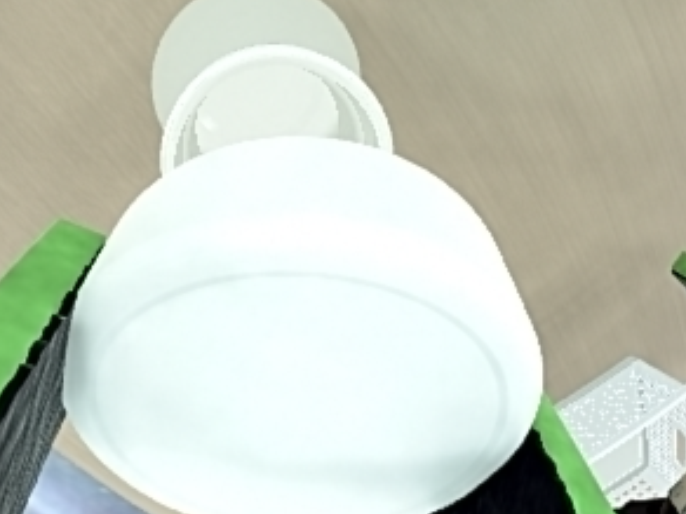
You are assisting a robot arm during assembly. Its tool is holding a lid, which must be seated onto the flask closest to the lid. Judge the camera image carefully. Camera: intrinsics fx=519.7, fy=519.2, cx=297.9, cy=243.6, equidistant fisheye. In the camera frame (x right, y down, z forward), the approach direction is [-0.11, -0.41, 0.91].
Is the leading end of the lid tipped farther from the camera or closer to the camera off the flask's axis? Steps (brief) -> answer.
If it were straight, the lid would be seen about 34° from end-on
It's seen about 43° from end-on
Its rear end leans 43 - 34 = 9° farther from the camera, so its leading end points closer to the camera
So: Closer

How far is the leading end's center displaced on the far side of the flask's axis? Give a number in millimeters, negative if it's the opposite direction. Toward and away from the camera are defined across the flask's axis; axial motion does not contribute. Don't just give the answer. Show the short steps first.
Leading end at (301,326), flask at (277,168)
Gap along the axis ≈ 39.5 mm
Pushed straight on, it lands at (279,218)
Its miss has a component of 48.8 px farther from the camera
Scale that way ≈ 4.78 px/mm
Offset = 48.8 / 4.78 = 10.2 mm
So: 10.2

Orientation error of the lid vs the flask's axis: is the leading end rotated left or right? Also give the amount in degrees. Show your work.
Leading end at (301,326)
10 mm back along its center line: (298,382)
If it were straight, that would be at (310,372)
The difference has a component of 14.6 px left
At about 8.49 px/mm, that's 14.6 / 8.49 = 1.7 mm
Its rear end leans asin(1.7 / 10) = 10° that way, so its leading end points right
So: 10 degrees right
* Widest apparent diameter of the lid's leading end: 400 px
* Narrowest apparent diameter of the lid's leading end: 308 px
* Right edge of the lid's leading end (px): (503,301)
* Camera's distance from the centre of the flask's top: 10.1 cm
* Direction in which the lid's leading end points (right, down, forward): [0.04, -0.55, 0.83]
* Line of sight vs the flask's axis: 16 degrees
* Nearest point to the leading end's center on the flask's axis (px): (300,256)
